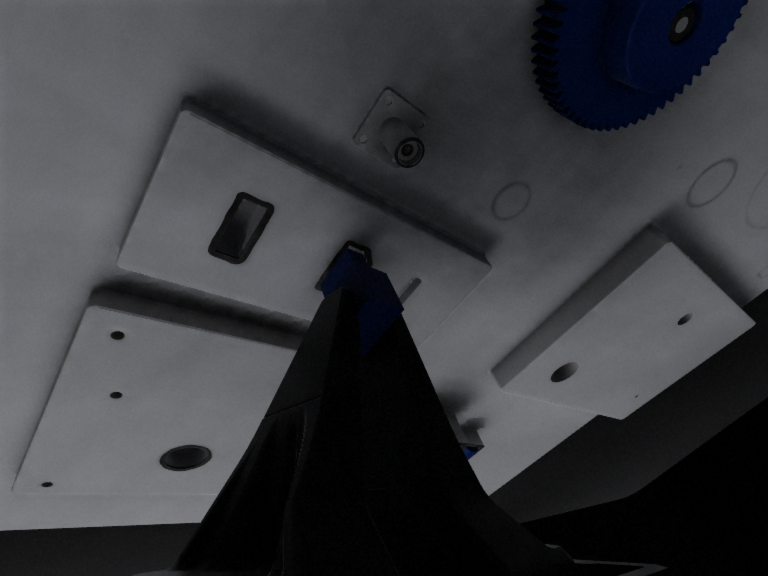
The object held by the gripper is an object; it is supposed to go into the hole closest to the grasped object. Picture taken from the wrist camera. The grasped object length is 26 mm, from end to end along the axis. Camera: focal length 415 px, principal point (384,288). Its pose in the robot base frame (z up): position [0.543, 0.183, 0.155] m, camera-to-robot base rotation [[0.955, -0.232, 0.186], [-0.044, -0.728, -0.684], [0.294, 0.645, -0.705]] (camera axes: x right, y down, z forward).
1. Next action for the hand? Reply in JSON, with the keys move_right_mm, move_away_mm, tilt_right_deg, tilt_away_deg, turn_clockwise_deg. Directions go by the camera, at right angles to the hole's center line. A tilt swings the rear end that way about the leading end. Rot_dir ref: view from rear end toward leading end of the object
{"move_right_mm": 0.8, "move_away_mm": 3.9, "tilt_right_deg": -1, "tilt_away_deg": -1, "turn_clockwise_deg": 0}
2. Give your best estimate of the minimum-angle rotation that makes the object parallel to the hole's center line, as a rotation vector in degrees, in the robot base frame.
[-1, -1, 0]
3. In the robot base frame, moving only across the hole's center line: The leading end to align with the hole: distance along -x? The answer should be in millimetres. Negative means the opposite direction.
-1.4
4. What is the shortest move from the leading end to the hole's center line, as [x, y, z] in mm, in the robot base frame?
[1.4, -3.7, 0.0]
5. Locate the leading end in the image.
(343,270)
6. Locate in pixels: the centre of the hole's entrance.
(346,271)
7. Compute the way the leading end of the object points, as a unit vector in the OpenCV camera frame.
[-0.31, -0.65, 0.70]
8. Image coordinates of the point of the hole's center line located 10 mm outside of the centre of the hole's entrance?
(353,290)
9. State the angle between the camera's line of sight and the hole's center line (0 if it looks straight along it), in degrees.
41
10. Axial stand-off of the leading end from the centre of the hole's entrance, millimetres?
3.8 mm
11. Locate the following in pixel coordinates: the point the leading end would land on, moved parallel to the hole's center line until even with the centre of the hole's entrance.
(341,263)
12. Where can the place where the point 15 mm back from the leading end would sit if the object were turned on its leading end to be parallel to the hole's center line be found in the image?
(355,301)
